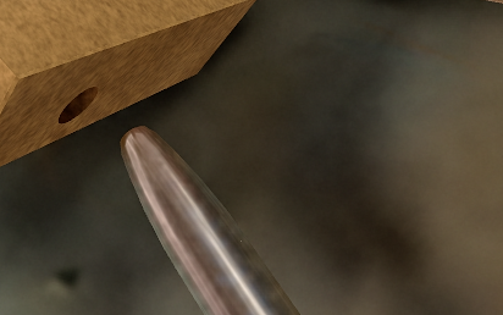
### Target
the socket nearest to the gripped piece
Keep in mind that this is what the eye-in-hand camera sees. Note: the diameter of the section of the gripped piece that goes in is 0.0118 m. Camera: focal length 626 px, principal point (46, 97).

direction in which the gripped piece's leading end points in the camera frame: [-0.44, -0.75, 0.50]
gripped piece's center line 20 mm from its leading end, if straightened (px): (198, 203)
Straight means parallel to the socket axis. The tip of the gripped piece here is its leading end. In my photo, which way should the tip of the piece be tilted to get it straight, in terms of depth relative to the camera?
Toward the camera
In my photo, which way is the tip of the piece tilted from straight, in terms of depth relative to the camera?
Away from the camera
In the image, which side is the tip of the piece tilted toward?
Right
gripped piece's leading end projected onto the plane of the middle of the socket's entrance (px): (80, 78)
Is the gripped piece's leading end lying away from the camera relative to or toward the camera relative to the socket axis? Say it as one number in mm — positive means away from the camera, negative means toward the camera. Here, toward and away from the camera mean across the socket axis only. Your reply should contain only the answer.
-13
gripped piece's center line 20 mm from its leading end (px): (182, 211)
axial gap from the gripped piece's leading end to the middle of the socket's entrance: 17 mm
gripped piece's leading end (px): (132, 133)
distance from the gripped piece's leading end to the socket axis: 14 mm
